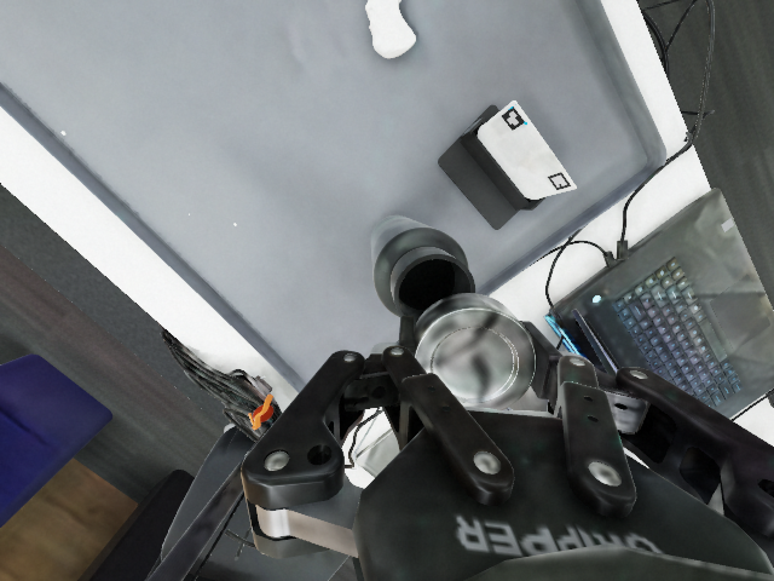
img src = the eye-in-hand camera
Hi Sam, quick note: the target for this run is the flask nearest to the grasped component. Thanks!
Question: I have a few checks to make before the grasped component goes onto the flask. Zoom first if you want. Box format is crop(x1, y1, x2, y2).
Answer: crop(360, 210, 600, 450)
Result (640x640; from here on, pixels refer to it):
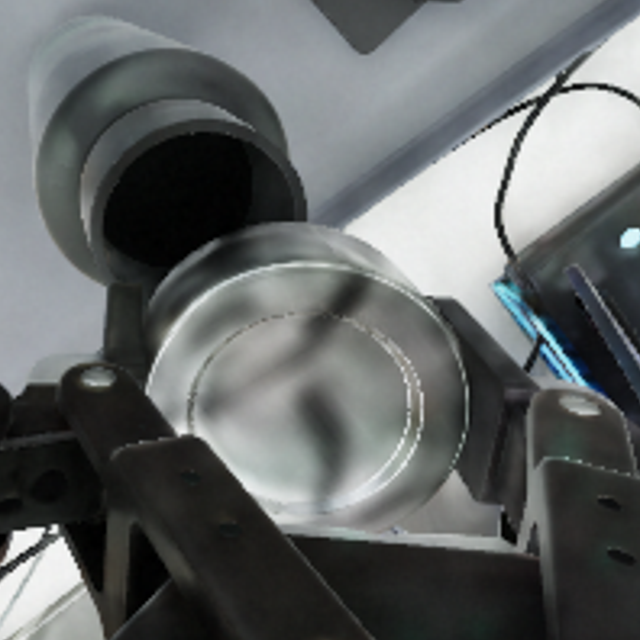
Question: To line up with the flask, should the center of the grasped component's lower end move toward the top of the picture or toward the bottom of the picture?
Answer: Up
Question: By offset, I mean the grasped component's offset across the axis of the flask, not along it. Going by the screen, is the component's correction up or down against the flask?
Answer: The correction is up on the screen.
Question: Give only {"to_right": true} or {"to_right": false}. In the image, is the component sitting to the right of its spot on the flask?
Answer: {"to_right": true}
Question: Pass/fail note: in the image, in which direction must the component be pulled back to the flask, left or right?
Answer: Left
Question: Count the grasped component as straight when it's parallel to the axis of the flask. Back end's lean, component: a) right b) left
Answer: b
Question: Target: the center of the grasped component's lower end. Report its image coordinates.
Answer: (280, 357)
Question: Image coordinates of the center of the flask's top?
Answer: (199, 228)
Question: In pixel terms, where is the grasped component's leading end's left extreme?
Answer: (135, 352)
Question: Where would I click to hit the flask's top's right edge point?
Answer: (309, 226)
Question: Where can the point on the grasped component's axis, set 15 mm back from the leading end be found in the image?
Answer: (294, 395)
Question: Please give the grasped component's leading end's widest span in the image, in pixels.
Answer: 294
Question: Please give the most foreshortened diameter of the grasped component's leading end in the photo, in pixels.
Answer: 258
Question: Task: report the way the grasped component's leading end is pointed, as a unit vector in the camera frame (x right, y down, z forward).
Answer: [0.08, -0.29, 0.96]
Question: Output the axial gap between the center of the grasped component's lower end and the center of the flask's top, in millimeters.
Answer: 25.9
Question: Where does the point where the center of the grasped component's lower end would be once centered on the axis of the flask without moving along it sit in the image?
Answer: (229, 268)
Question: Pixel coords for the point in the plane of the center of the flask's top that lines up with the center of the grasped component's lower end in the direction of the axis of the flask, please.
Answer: (244, 306)
